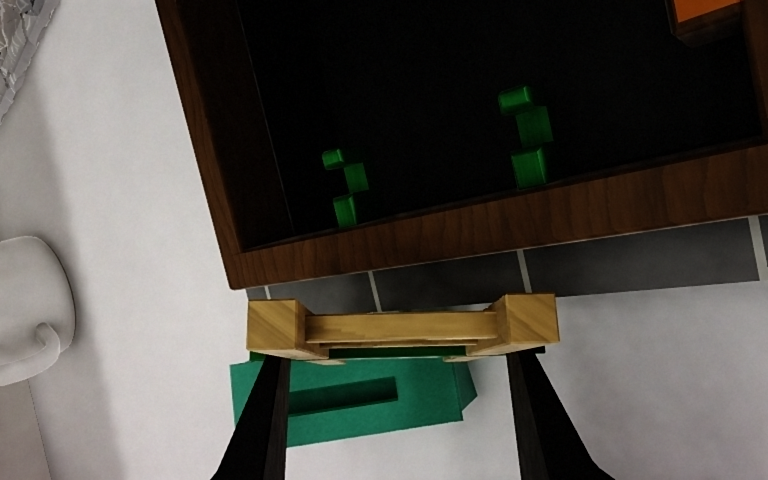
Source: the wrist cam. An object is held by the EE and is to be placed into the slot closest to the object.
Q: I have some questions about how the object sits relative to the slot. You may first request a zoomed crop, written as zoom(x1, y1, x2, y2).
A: zoom(200, 90, 590, 480)
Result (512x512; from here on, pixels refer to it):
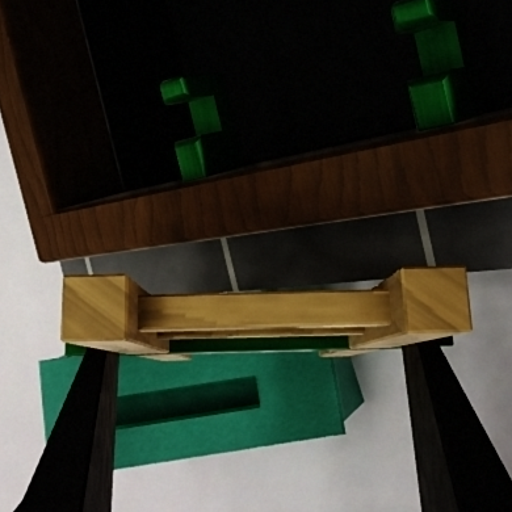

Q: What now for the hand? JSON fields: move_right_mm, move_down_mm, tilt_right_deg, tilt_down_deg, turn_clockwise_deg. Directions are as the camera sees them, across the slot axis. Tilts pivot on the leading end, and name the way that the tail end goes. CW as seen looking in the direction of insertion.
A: {"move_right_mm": -20.7, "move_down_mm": 14.8, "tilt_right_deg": 0, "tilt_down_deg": 3, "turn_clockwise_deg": -7}

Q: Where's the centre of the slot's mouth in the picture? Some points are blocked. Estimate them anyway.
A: [169, 405]

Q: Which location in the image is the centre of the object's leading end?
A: [254, 342]

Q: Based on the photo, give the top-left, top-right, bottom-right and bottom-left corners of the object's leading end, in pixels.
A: [161, 329], [347, 325], [349, 356], [161, 360]

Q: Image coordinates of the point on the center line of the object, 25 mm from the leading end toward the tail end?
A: [256, 336]

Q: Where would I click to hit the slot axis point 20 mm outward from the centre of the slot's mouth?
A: [158, 413]

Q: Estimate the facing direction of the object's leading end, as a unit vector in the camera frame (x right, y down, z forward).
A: [0.01, 0.25, 0.97]

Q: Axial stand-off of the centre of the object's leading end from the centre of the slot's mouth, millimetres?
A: Hard to tell when looking along the axis: roughly 5 to 24 mm. A side view would settle it.

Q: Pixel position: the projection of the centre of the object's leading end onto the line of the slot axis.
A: [163, 409]

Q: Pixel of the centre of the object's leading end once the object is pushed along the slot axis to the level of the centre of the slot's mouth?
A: [254, 342]

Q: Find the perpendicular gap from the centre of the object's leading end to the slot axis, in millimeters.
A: 25.5
